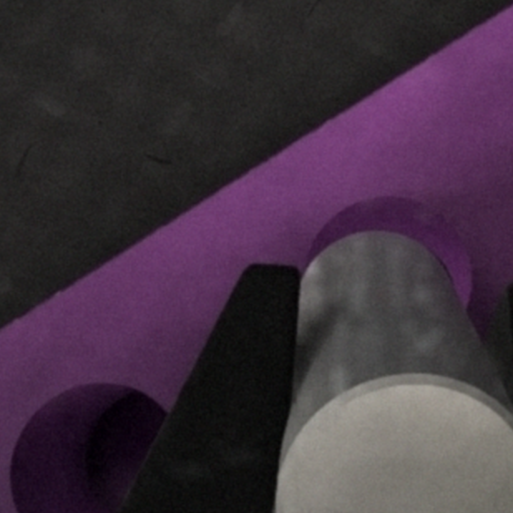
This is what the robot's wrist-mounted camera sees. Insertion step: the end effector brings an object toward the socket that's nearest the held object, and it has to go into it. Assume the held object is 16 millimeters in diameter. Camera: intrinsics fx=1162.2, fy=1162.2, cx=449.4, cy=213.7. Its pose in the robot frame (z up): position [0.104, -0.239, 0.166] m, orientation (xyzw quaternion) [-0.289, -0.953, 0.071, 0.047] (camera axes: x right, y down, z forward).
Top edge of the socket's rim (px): (389, 196)

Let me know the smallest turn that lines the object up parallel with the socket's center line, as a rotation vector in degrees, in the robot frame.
[17, -7, 0]

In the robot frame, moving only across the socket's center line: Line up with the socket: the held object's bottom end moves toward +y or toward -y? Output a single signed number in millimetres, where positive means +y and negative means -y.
-2
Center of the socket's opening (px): (388, 278)
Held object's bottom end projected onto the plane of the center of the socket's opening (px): (376, 312)
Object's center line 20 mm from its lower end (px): (386, 365)

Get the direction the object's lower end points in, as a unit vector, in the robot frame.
[-0.13, -0.30, -0.95]

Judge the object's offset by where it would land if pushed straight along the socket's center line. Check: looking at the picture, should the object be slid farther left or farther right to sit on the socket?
Farther right

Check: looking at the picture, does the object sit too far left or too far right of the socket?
Too far left

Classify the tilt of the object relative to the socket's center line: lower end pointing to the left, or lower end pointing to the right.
Left

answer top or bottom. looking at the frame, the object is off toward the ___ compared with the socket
bottom

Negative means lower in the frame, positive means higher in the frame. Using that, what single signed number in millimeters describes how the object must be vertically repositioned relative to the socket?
+4 mm
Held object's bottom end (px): (375, 308)
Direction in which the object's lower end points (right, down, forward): [-0.11, -0.16, 0.98]
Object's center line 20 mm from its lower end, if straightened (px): (372, 288)

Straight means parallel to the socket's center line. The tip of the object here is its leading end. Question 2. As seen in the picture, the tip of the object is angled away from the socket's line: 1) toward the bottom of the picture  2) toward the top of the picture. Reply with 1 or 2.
2

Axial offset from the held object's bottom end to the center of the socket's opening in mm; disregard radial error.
Unclear from nearly end-on: roughly 2 to 15 mm. A look from the side would help.
